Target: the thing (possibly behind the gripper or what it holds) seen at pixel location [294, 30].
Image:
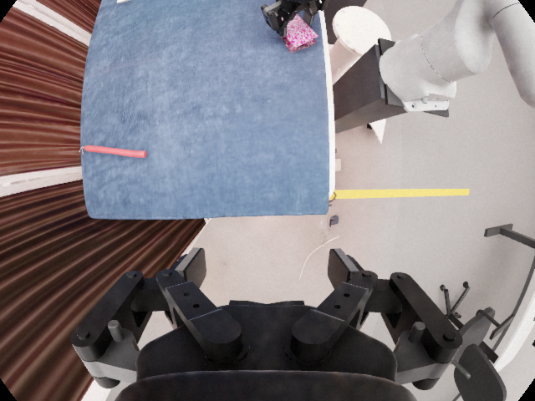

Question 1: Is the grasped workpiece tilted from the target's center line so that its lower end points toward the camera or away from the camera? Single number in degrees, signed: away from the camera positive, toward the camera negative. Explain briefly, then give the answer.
If it were straight, the grasped workpiece would be seen about 35° from end-on
It's seen about 40° from end-on
Its rear end leans 40 - 35 = 5° away from the camera, so its lower end points toward the camera
So: -5

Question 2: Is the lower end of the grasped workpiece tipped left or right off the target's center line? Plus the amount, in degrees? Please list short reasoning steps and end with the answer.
Lower end at (294, 28)
10 mm back along its center line: (294, 26)
If it were straight, that would be at (295, 26)
The difference has a component of 0.5 px left
At about 0.5 px/mm, that's 0.5 / 0.5 = 1.0 mm
Its rear end leans asin(1.0 / 10) = 6° that way, so its lower end points right
So: right, 6 degrees

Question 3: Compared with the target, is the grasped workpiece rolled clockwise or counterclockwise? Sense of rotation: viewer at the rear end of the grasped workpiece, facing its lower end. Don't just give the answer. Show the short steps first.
Across its lower end, its midline runs from (283, 34) to (305, 23)
Matched to the target, that would run from (281, 32) to (307, 25)
So it's rolled about 10° counterclockwise
So: counterclockwise
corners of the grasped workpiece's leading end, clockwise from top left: (270, 22), (293, 12), (319, 36), (296, 48)
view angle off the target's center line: 34 degrees
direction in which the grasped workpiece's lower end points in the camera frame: [0.06, -0.08, 0.99]
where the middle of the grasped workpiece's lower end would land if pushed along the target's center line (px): (294, 30)
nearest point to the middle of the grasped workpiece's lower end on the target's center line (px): (294, 28)
